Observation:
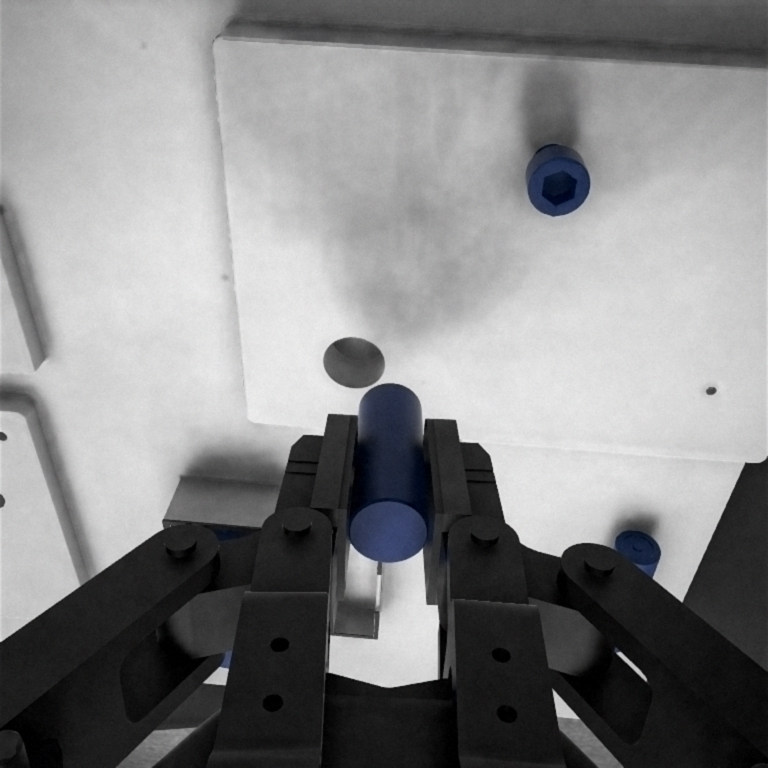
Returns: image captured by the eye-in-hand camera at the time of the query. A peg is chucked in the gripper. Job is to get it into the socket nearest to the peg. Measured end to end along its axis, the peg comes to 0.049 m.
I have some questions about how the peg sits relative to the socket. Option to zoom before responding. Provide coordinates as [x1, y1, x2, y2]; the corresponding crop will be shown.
[250, 240, 640, 630]
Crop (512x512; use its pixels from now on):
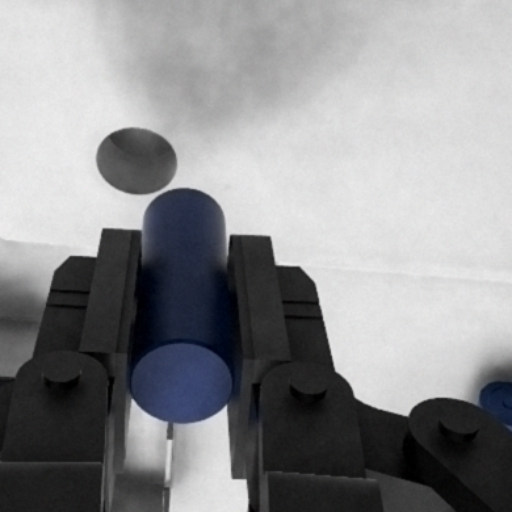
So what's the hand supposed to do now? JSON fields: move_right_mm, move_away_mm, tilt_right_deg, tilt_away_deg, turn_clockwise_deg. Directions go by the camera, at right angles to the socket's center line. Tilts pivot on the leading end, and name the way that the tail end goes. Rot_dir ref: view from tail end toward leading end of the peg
{"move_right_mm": -11.3, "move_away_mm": -1.1, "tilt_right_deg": -2, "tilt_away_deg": 10, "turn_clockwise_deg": 0}
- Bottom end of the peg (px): [184, 223]
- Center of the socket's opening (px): [136, 162]
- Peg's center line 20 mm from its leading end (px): [183, 279]
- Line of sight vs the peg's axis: 29.6 deg
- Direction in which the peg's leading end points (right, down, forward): [0.01, -0.46, 0.89]
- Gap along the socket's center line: 16.4 mm
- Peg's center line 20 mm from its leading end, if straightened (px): [176, 293]
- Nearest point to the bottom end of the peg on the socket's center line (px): [127, 210]
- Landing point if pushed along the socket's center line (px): [189, 174]
